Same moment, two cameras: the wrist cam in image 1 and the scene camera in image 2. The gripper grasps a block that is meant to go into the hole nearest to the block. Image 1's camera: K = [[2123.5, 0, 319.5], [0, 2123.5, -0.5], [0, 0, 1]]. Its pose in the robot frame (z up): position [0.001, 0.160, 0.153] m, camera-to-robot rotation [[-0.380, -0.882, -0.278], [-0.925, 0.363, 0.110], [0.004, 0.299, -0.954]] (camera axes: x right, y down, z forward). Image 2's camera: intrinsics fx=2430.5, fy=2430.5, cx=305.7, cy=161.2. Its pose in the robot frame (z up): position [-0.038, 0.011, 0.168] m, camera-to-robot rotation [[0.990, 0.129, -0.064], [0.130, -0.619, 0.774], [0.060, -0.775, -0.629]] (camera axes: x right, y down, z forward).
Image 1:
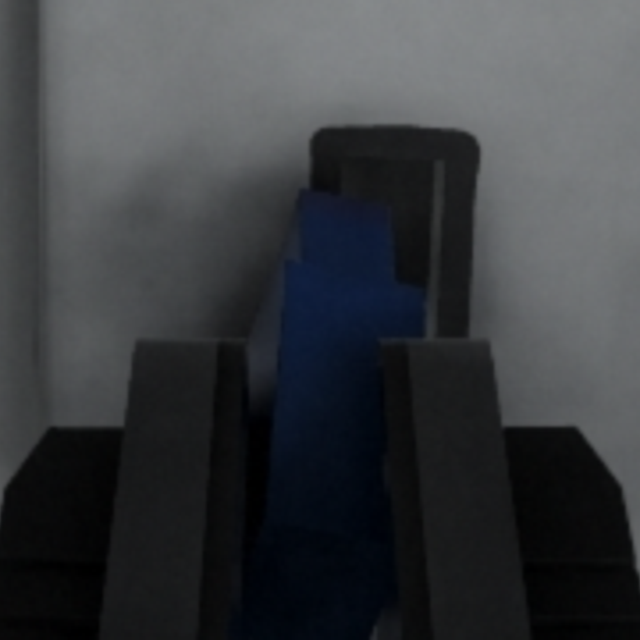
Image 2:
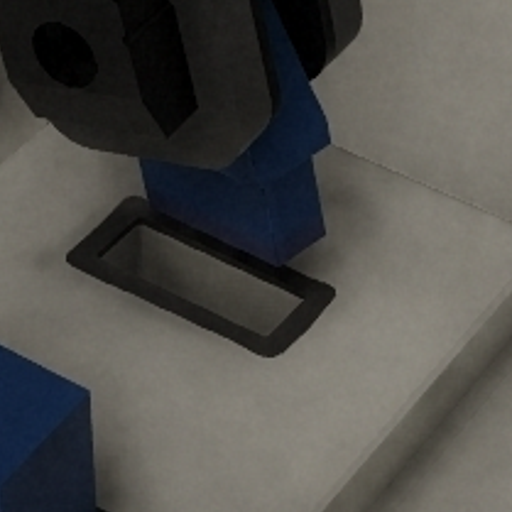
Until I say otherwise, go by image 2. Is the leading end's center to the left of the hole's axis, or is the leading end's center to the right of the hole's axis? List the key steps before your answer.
Leading end at [236, 219], hole at [201, 275]
Gap along the axis ≈ 3.0 mm
Pushed straight in, it lands at [234, 243]
Its miss has a component of 31.8 px to the right
Scale that way ≈ 10.56 px/mm
Offset = 31.8 / 10.56 = 3.0 mm
=> Right
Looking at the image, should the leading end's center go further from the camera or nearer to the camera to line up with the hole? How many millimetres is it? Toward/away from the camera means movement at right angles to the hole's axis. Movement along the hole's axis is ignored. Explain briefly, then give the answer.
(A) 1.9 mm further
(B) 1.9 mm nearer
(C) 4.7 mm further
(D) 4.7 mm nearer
Image 2: leading end at [236, 219], hole at [201, 275]
Image 1: leading end at [309, 300], hole at [387, 285]
Let g be the gap along the axis, d the offset away from image 2's camera, and s the offset to the right in image 2
s ≈ 3.0 mm
In image 2 it looks 5.4 mm out along the axis: 0.75 g + 0.67 d - 0.01 s = 5.4
In image 1 it looks -5.5 mm across the axis (right is positive): -0.91 d - 0.42 s = -5.5
Solving: g = 3.1 mm, d = 4.7 mm
=> D
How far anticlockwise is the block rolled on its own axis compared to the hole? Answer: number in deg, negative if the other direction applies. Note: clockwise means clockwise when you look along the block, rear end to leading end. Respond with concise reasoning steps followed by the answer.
Across its leading end, its midline runs from [211, 236] to [259, 203]
Matched to the hole, that would run from [217, 238] to [254, 202]
So it's rolled about 13° clockwise
=> -13
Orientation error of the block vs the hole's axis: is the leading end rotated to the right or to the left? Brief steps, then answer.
Leading end at [236, 219]
10 mm back along its center line: [217, 131]
If it were straight, that would be at [240, 137]
The difference has a component of 23.3 px to the left
At about 10.83 px/mm, that's 23.3 / 10.83 = 2.2 mm
Its rear end leans asin(2.2 / 10) = 13° that way, so its leading end points to the right
=> Right
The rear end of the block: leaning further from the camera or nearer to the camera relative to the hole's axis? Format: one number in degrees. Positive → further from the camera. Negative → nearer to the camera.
7
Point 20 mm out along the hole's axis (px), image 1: [399, 423]
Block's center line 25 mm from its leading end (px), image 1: [313, 569]
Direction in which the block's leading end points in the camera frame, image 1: [-0.01, -0.52, 0.85]
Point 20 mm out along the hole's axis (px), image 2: [208, 107]
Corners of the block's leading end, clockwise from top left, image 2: [148, 206], [196, 175], [326, 234], [278, 267]
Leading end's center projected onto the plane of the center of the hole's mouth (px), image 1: [309, 281]
